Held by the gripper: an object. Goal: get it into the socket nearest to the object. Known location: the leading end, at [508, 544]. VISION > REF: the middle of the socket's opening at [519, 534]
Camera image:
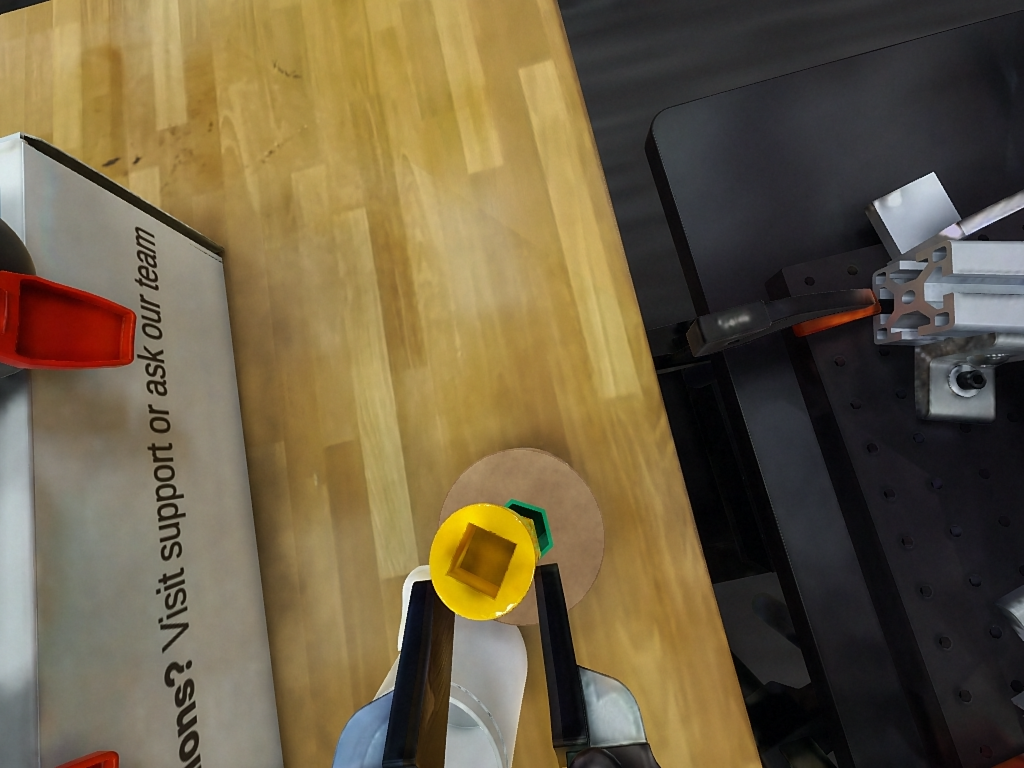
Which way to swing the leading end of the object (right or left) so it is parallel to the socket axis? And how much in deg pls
Left, 1°
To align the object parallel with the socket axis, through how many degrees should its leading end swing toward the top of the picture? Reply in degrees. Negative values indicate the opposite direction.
10
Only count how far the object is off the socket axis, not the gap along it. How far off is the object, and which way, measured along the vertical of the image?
1.8 mm toward the top
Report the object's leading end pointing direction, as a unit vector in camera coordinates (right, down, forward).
[0.10, 0.33, 0.94]
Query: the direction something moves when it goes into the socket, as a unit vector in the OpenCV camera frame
[0.08, 0.15, 0.98]
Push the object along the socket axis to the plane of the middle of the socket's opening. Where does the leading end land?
[513, 530]
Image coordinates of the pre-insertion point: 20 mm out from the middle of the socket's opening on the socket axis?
[516, 545]
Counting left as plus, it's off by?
3.0 mm
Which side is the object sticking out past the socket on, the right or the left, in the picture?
left
